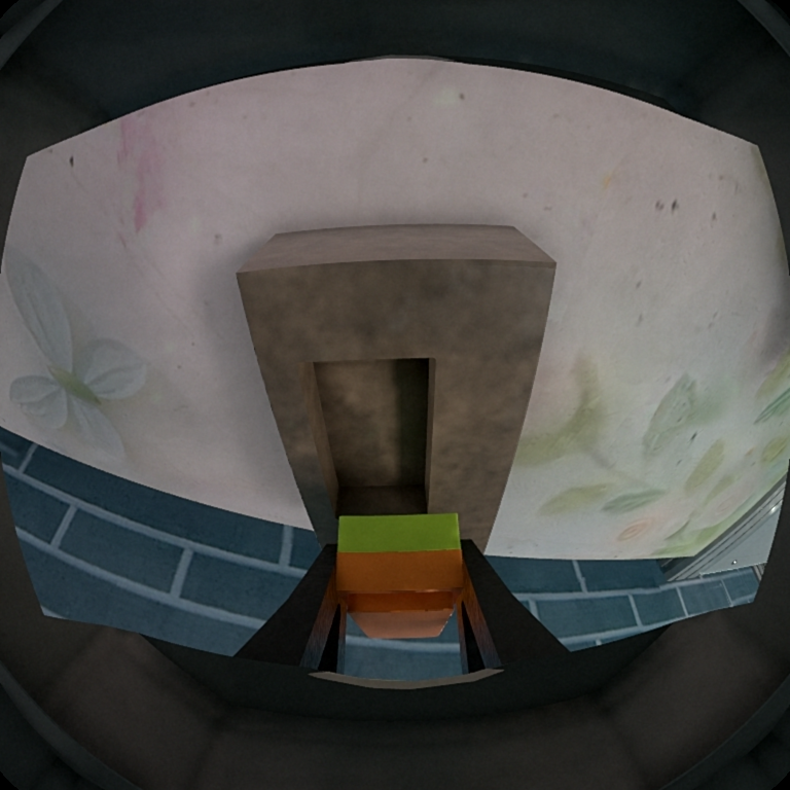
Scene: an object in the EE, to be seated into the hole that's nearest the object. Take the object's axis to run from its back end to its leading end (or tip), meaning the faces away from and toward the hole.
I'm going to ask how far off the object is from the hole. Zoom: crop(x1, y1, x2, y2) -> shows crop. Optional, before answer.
crop(90, 200, 550, 660)
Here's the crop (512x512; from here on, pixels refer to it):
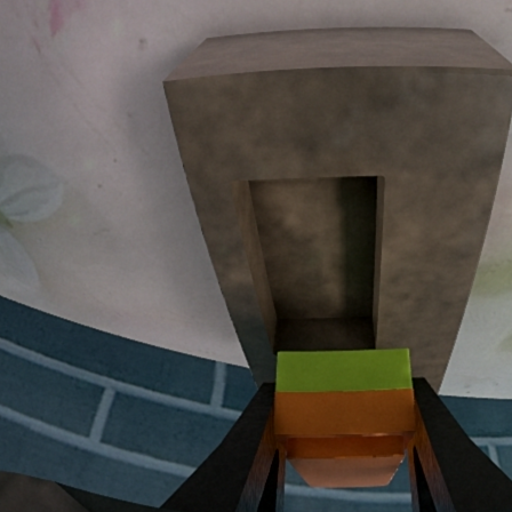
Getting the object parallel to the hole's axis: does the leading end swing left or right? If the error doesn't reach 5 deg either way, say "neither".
neither
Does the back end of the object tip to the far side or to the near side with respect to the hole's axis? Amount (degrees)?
Far side, 8 deg
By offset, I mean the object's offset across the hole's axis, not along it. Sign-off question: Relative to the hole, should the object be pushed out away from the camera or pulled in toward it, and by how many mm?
In toward the camera, 35.7 mm
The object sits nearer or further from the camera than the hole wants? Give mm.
Further, 35.7 mm.
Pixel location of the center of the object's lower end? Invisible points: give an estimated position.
(345,394)
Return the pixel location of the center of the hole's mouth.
(316,285)
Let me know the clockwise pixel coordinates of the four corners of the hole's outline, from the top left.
(229,181), (385,175), (375,353), (273,355)
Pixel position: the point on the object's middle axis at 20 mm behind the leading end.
(347,459)
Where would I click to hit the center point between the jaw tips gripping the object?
(344,395)
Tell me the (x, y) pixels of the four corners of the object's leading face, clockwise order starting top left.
(277,351), (408,347), (389,420), (305,422)
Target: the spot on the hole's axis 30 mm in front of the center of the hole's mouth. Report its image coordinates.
(313,394)
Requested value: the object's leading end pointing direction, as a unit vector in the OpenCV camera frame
[-0.01, -0.73, 0.69]
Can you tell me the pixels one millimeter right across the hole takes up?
4.0
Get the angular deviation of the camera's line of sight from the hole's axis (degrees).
48 deg
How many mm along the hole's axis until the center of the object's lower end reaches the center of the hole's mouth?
11.8 mm
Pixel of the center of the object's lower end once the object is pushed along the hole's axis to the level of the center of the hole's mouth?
(344,361)
